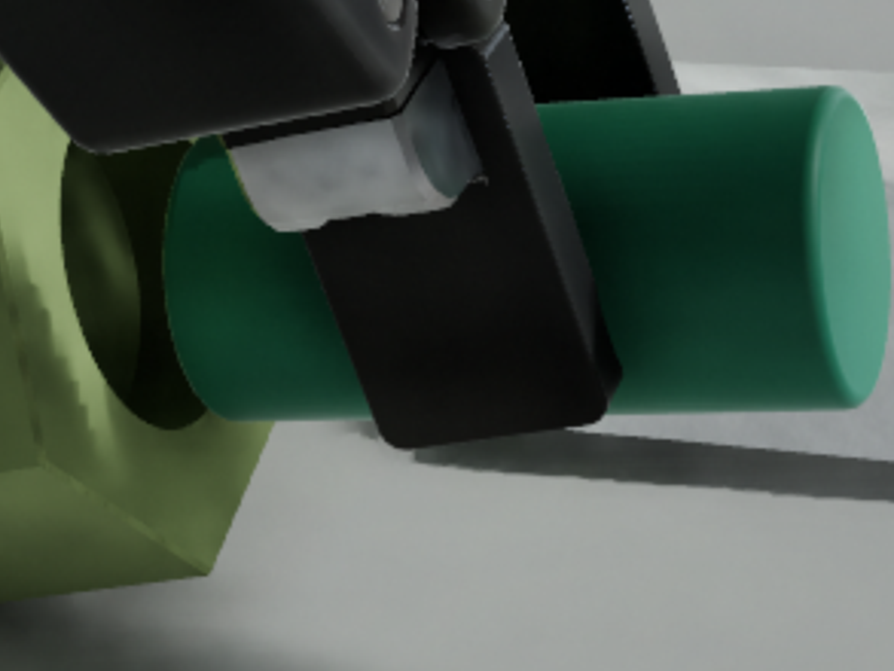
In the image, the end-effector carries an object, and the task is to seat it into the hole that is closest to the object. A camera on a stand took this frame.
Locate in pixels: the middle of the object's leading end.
(222, 273)
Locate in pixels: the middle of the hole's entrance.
(150, 258)
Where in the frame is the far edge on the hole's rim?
(227, 244)
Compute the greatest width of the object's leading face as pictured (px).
297
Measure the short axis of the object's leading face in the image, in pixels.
123
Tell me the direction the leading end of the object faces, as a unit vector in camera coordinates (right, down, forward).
[-0.90, 0.05, 0.44]
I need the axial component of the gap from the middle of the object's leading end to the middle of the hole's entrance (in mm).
4.8
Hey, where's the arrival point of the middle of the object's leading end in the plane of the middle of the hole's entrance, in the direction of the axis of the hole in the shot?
(179, 281)
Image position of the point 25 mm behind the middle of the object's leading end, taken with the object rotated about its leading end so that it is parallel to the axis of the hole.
(458, 230)
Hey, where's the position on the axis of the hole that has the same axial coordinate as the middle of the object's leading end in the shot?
(193, 250)
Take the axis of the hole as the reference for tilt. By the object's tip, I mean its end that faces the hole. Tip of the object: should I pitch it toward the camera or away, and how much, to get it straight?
Away, 2°
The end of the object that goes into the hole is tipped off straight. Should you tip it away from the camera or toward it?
away
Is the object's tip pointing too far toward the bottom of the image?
No
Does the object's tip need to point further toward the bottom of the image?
Yes
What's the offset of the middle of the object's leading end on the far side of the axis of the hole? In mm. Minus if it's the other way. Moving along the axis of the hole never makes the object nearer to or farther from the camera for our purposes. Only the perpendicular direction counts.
5.0
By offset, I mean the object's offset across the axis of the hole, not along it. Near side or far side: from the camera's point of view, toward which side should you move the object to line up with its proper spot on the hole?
Near side
